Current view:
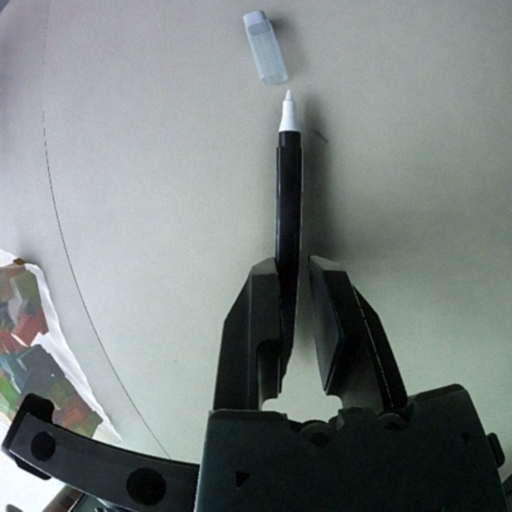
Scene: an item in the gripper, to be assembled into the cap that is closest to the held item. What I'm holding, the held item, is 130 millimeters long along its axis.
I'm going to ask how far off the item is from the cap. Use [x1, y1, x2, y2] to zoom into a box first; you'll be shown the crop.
[210, 60, 320, 170]
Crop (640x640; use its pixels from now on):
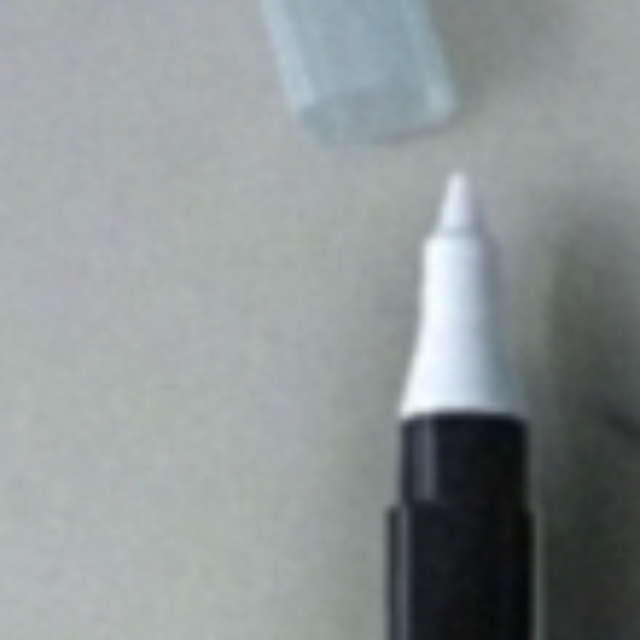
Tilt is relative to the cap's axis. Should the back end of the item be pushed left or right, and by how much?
Right, 14°
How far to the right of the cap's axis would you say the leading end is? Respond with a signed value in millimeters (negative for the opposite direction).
4.2
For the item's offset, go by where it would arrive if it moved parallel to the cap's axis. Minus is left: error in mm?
4.2 mm
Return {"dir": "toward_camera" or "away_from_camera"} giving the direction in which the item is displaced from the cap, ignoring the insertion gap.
{"dir": "toward_camera"}
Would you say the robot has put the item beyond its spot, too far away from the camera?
No
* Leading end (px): (462, 171)
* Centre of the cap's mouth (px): (378, 112)
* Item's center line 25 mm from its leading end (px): (464, 536)
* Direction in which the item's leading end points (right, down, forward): [0.00, -0.96, -0.29]
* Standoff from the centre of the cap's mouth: 6.5 mm
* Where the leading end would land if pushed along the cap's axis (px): (436, 85)
